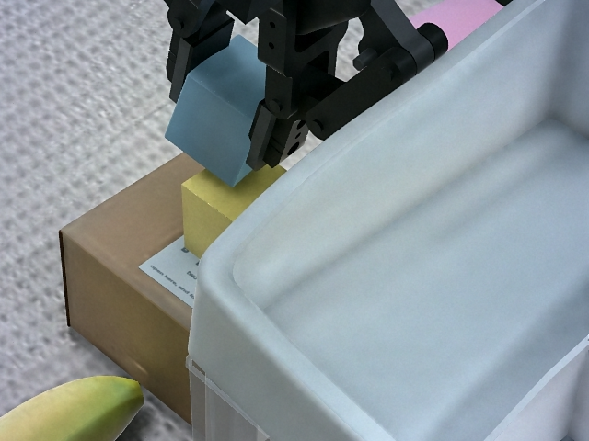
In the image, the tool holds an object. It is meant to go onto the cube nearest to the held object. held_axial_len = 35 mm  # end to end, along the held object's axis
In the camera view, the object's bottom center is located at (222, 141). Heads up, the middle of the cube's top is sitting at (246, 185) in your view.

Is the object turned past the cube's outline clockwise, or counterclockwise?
counterclockwise
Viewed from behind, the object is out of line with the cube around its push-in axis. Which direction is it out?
Counterclockwise
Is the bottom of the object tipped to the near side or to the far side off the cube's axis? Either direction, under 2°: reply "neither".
far side
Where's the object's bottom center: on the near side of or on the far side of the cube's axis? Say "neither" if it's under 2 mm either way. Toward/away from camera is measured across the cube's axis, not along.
far side
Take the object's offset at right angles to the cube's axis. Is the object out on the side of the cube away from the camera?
Yes
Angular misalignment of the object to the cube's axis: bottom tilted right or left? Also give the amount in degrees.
left, 16°
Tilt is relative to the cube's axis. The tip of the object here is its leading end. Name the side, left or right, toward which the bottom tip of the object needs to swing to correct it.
right
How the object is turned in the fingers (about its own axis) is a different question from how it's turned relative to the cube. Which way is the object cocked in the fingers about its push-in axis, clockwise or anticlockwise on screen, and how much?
anticlockwise, 7°
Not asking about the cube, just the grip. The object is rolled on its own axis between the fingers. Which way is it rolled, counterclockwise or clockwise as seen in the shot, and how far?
Counterclockwise, 7°
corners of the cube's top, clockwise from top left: (180, 183), (247, 141), (311, 186), (245, 231)
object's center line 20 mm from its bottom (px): (237, 106)
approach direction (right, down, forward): [-0.03, 0.71, 0.71]
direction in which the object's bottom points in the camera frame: [-0.31, 0.62, 0.72]
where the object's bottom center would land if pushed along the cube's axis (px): (222, 153)
